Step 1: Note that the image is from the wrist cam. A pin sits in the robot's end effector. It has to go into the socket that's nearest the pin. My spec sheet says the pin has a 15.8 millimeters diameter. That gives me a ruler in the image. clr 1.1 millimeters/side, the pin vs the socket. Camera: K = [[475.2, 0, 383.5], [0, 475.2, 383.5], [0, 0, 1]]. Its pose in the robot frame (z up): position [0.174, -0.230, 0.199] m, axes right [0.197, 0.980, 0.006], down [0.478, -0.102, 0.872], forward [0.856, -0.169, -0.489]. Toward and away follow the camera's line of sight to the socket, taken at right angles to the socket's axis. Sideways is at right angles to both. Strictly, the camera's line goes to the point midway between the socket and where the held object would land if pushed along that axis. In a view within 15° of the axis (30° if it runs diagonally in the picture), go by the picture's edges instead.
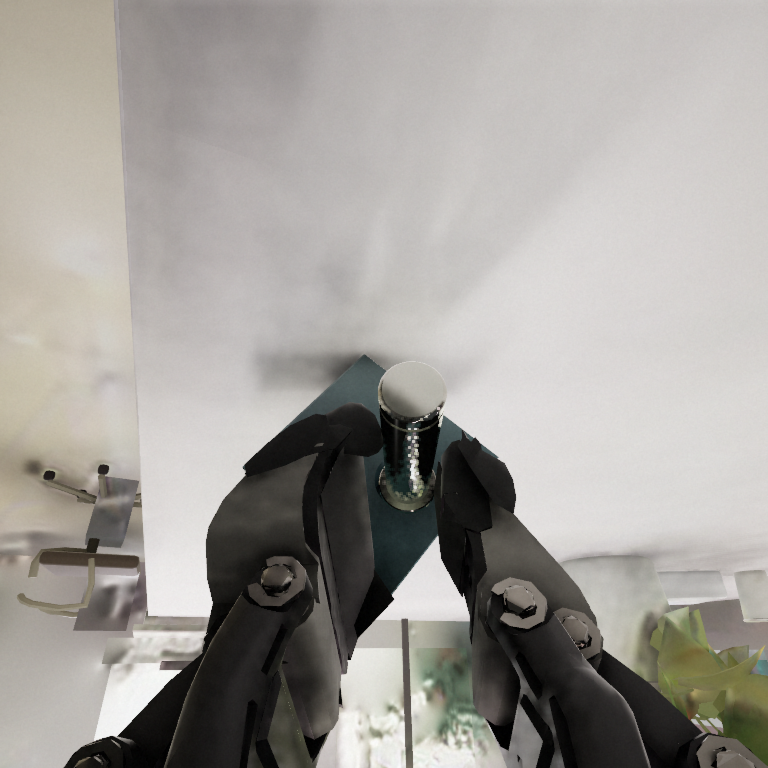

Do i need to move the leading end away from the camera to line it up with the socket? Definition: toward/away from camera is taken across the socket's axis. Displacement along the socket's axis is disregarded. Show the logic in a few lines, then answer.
Leading end at (407, 485), socket at (403, 480)
Gap along the axis ≈ 17.2 mm
Pushed straight in, it lands at (401, 502)
Its miss has a component of 20.9 px towards the camera
Scale that way ≈ 3.1 px/mm
Offset = 20.9 / 3.1 = 6.7 mm
So: yes
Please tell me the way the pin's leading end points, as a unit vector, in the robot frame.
[0.99, -0.17, -0.02]
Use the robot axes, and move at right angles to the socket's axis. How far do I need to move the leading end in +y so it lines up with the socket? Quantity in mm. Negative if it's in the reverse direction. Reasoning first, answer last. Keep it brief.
Move right ≈ -1.7 mm, along [0.25, 0.90, 0.35]
Move away from the camera ≈ 6.7 mm, along [0.09, 0.34, -0.94]
y: -1.7 × 0.9 + 6.7 × 0.34 = 0.7 mm
So: 0.7
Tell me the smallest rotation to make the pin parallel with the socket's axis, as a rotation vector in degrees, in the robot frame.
[0, -1, -6]
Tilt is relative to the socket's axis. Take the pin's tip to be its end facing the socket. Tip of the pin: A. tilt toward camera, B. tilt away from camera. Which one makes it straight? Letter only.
A
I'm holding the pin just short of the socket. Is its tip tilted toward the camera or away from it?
Away from the camera.
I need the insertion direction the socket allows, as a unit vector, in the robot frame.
[0.96, -0.26, 0.00]
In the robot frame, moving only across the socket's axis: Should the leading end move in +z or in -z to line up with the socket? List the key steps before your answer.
Move right ≈ -1.7 mm, along [0.25, 0.90, 0.35]
Move away from the camera ≈ 6.7 mm, along [0.09, 0.34, -0.94]
z: -1.7 × 0.35 + 6.7 × -0.94 = -6.9 mm
So: -z
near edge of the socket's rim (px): (393, 507)
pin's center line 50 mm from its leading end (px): (411, 409)
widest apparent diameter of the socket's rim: 57 px
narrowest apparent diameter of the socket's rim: 54 px
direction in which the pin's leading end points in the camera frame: [0.03, 0.47, 0.88]
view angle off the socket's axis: 19 degrees
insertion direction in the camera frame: [-0.07, 0.49, 0.87]
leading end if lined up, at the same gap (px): (409, 461)
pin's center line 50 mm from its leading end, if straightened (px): (437, 404)
